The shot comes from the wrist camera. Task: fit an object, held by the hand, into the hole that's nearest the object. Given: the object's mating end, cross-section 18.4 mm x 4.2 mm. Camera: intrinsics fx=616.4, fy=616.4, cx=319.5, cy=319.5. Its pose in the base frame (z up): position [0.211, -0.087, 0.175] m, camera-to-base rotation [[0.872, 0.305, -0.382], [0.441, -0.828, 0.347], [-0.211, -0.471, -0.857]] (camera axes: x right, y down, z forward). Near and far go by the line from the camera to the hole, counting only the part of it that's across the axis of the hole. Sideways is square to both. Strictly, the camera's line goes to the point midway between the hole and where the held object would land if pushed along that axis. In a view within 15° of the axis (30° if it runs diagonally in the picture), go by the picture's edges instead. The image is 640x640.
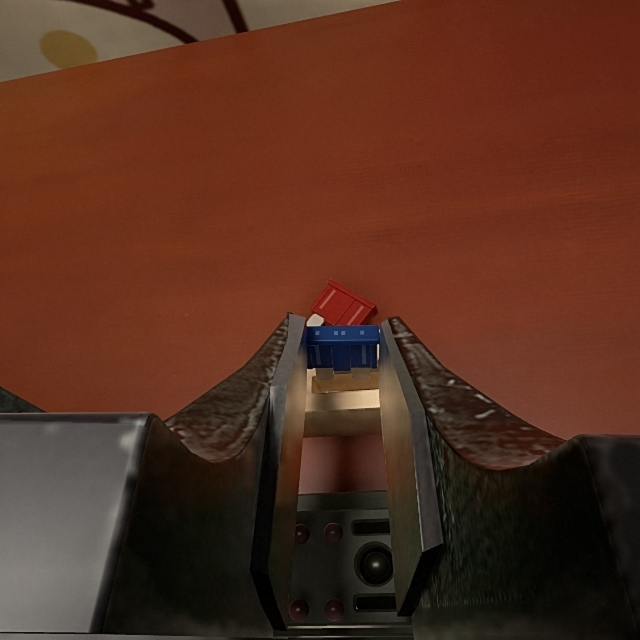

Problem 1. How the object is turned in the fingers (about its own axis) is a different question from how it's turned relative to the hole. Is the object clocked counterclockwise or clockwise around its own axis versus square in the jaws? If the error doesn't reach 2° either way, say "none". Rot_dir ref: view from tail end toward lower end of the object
none
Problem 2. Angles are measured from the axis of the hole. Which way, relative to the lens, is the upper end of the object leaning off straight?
Away from the lens
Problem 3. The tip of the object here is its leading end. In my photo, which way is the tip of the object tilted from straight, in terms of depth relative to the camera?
Toward the camera
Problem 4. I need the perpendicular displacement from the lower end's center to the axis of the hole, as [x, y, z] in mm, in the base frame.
[0.3, 0.1, 0.0]
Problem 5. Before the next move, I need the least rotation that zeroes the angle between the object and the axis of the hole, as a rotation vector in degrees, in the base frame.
[14, -1, 0]
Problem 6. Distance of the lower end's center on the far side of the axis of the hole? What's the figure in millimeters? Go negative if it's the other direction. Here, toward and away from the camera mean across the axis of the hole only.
+0.2
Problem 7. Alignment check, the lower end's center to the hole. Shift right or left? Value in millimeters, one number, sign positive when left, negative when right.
-0.3
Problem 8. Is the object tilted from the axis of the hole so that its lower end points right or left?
Left
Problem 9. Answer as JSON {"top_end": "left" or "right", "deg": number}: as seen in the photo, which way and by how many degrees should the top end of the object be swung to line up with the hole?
{"top_end": "left", "deg": 11}
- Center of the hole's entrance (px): (346, 382)
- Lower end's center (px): (343, 379)
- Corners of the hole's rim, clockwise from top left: (311, 376), (381, 371), (381, 389), (311, 393)
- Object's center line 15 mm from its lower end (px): (340, 344)
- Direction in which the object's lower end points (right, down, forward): [0.07, 0.65, 0.76]
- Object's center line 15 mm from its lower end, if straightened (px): (332, 355)
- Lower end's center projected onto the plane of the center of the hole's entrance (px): (344, 382)
